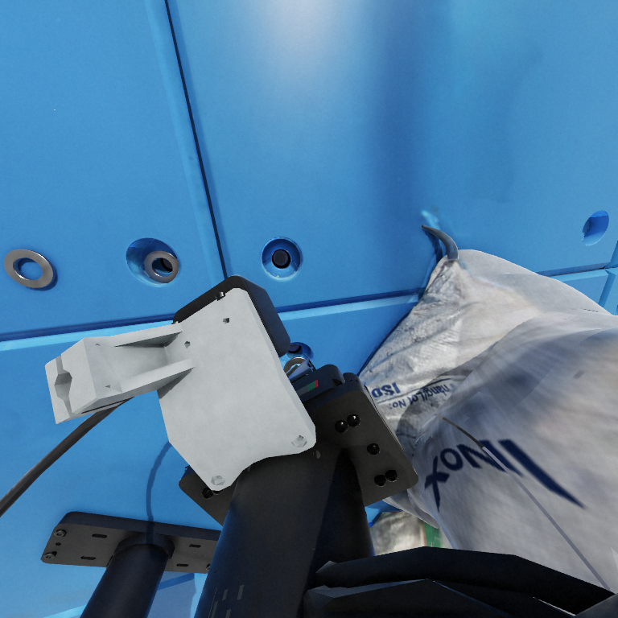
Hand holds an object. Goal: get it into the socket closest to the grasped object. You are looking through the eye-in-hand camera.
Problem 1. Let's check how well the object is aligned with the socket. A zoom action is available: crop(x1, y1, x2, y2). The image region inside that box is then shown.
crop(250, 300, 350, 400)
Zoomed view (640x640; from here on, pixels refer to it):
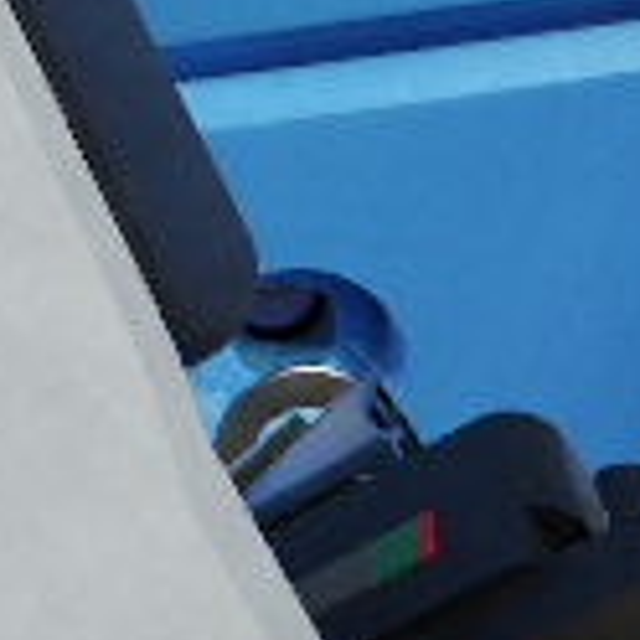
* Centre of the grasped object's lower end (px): [306, 453]
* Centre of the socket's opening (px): [292, 373]
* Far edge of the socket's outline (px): [311, 470]
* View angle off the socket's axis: 31°
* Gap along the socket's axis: 21.7 mm
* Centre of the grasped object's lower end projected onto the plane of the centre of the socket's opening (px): [293, 381]
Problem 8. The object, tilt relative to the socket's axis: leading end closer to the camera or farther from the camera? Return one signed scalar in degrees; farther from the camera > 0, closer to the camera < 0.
10
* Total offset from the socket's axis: 1.7 mm
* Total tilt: 10°
